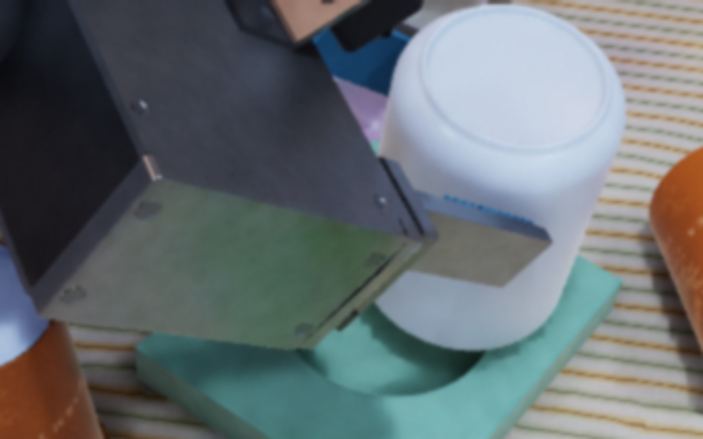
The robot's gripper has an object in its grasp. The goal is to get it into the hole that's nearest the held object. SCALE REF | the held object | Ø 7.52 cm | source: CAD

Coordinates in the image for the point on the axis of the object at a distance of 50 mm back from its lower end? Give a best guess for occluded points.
(487, 175)
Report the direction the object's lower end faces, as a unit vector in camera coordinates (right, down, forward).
[-0.11, 0.49, 0.87]
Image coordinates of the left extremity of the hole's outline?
(281, 291)
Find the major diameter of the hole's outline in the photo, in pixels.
214 px
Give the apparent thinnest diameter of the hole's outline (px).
161 px
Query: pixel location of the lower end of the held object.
(461, 263)
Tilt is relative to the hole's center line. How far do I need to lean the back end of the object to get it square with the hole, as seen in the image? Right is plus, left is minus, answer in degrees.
-2°
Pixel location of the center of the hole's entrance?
(386, 310)
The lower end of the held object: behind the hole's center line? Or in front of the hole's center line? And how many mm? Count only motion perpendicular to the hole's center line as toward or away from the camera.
behind, 19.3 mm
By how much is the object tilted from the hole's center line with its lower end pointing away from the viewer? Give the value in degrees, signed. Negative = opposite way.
7
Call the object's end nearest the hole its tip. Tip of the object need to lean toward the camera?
Yes
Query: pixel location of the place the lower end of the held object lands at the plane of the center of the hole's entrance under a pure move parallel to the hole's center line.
(457, 283)
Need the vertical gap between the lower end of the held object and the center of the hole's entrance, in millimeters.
10.8 mm
